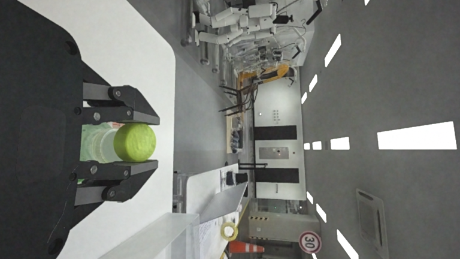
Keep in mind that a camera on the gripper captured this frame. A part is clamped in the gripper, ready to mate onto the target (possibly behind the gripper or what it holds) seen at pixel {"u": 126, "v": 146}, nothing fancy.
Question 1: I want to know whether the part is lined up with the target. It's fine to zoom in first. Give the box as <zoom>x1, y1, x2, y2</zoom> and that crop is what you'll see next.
<zoom>80, 100, 180, 200</zoom>
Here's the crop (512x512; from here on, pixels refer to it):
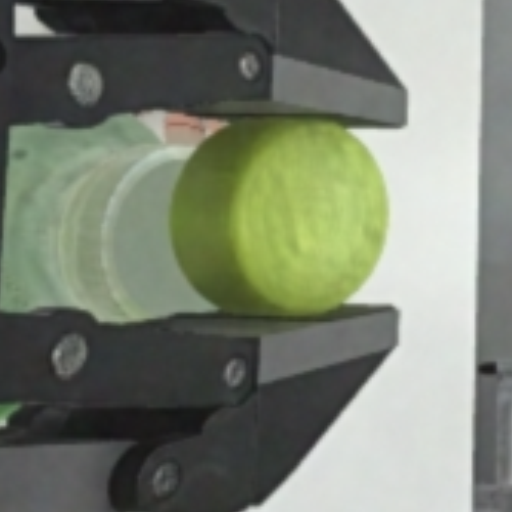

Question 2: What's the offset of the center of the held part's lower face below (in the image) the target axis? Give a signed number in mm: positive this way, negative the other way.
-3.4

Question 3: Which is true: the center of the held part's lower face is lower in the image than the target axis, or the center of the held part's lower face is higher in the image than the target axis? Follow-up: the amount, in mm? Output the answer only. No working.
higher, 3.4 mm

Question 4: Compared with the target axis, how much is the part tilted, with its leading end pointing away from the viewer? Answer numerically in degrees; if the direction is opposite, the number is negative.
10.1

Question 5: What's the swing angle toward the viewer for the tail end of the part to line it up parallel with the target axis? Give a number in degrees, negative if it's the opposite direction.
-10.1

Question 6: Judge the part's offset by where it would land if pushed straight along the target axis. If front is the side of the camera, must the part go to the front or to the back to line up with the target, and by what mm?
To the back, 2.1 mm.

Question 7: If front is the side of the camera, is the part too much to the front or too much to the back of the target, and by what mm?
Too much to the front, 2.1 mm.

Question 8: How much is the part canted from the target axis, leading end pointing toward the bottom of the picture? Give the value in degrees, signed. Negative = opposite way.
-1.0
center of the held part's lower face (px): (264, 216)
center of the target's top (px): (238, 238)
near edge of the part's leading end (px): (167, 216)
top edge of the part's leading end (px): (267, 117)
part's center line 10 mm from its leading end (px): (312, 216)
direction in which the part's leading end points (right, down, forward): [-0.92, 0.03, 0.38]
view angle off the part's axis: 39.3 degrees
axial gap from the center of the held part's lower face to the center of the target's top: 6.5 mm
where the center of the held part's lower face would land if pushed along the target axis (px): (228, 217)
